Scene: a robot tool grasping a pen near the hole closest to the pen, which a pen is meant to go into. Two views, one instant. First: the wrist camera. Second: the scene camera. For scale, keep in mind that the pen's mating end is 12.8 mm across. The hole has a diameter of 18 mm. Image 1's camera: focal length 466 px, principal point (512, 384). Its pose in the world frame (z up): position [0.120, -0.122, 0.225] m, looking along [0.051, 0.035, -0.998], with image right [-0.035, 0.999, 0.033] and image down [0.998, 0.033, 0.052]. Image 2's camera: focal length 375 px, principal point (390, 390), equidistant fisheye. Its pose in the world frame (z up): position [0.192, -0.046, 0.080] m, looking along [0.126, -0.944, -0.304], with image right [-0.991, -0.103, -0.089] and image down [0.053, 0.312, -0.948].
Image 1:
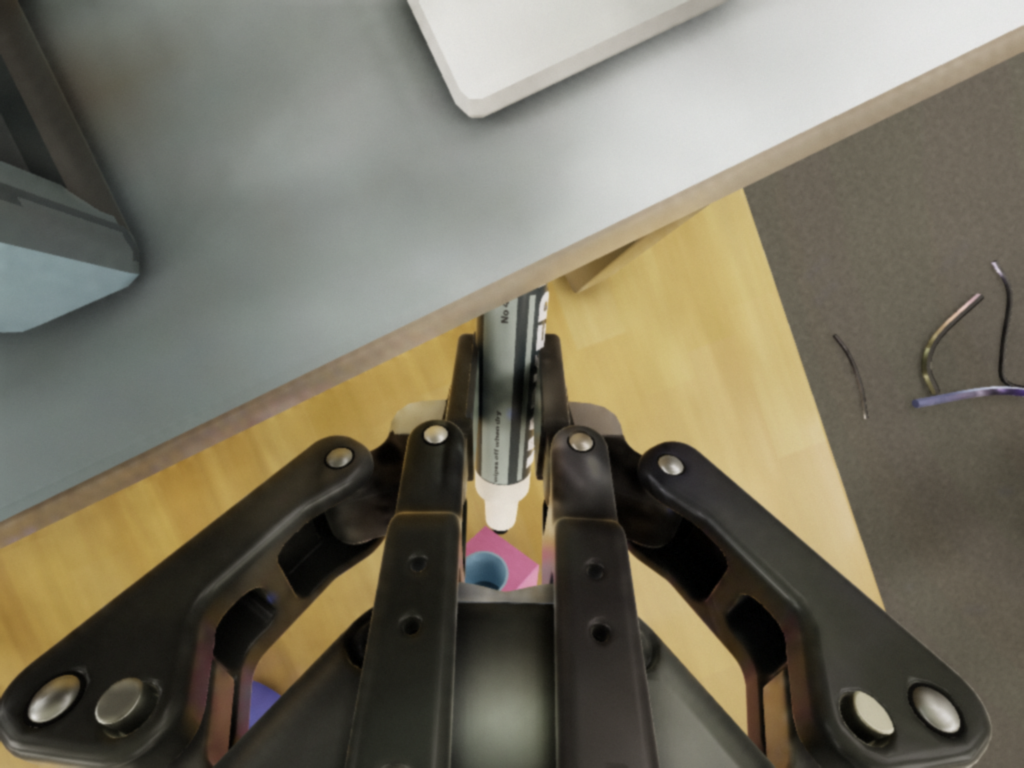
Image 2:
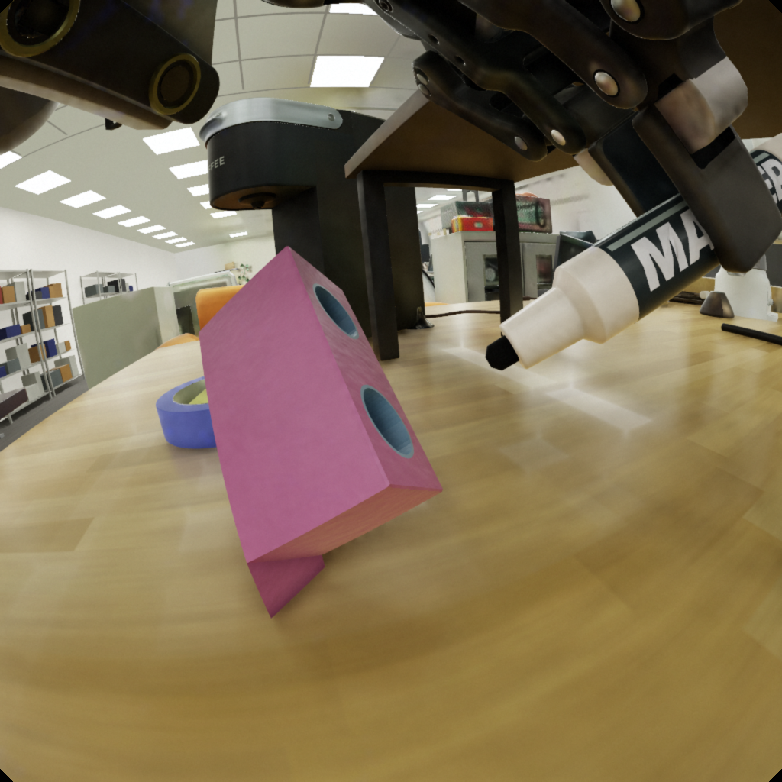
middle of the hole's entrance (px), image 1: (483, 573)
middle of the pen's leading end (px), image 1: (500, 530)
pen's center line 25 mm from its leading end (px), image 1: (502, 479)
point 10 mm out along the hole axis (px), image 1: (483, 557)
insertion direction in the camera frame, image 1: [-0.04, 0.82, 0.57]
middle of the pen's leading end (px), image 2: (488, 362)
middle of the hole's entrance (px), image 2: (388, 420)
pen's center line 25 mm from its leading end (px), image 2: (589, 299)
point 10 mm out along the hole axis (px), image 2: (423, 397)
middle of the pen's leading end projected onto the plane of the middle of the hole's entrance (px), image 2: (385, 431)
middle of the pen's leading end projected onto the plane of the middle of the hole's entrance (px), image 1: (498, 573)

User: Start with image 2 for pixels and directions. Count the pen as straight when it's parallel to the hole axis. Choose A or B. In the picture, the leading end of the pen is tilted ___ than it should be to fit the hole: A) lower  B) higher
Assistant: B

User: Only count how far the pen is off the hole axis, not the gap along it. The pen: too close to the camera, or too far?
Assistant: Too close

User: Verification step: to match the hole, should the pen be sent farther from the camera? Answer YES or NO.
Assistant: YES

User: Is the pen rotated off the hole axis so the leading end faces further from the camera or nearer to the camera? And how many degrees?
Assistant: 0°

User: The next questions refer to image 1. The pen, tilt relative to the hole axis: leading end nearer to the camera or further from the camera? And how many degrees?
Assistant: 3° nearer

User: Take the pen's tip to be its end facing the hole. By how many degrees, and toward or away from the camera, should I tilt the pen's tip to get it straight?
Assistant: 3 degrees, away from the camera.

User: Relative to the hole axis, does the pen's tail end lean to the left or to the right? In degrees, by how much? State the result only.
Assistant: 1° right

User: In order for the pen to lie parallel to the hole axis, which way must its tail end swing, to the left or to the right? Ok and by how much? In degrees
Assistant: 1° left
